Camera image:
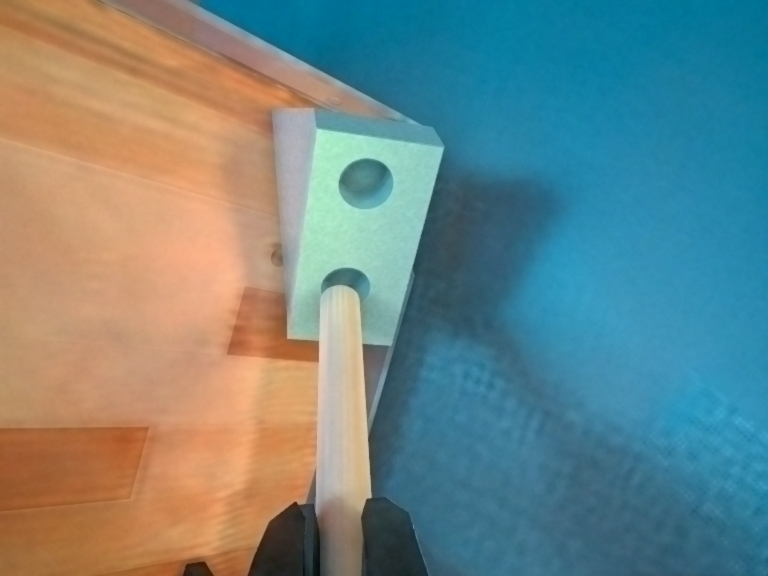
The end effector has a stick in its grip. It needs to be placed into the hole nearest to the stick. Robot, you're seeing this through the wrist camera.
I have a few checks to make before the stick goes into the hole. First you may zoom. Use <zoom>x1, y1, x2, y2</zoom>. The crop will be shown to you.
<zoom>250, 230, 440, 420</zoom>
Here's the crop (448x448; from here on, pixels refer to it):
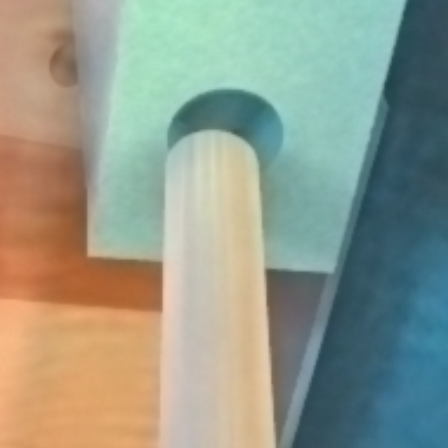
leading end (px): [212, 164]
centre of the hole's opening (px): [225, 137]
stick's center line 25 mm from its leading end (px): [212, 272]
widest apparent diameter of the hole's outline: 117 px
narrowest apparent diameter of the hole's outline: 95 px
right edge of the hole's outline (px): [283, 129]
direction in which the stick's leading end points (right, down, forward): [-0.06, -0.62, 0.78]
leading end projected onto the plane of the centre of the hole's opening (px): [211, 158]
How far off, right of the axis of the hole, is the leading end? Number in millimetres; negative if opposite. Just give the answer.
-2.8
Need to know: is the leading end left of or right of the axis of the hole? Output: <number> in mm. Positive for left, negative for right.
2.8
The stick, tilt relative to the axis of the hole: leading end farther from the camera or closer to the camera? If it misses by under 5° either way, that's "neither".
neither
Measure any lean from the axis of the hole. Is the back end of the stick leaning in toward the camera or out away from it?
away
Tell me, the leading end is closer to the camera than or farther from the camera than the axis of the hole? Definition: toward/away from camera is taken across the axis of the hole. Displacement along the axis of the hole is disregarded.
farther
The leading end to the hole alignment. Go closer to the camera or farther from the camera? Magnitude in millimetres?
3.7 mm closer
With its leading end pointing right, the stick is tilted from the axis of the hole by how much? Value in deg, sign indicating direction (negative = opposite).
4.6
